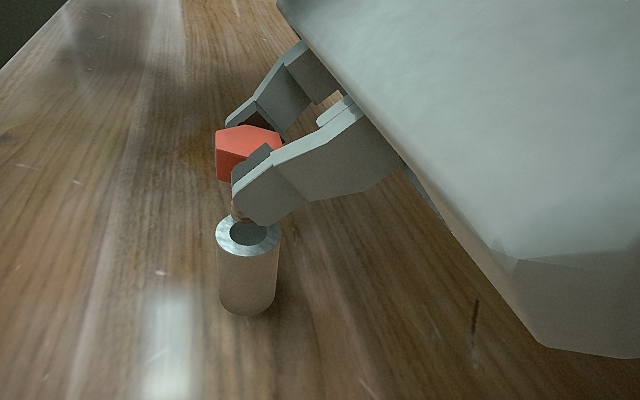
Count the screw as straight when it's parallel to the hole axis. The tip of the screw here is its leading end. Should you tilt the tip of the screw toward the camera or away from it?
away
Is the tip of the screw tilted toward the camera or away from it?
toward
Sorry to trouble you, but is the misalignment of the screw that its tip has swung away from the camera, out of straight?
No
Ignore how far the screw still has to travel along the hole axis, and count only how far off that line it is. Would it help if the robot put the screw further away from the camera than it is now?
No
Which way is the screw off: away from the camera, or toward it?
away
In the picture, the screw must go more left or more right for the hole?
More right
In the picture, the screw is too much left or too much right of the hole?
Too much left
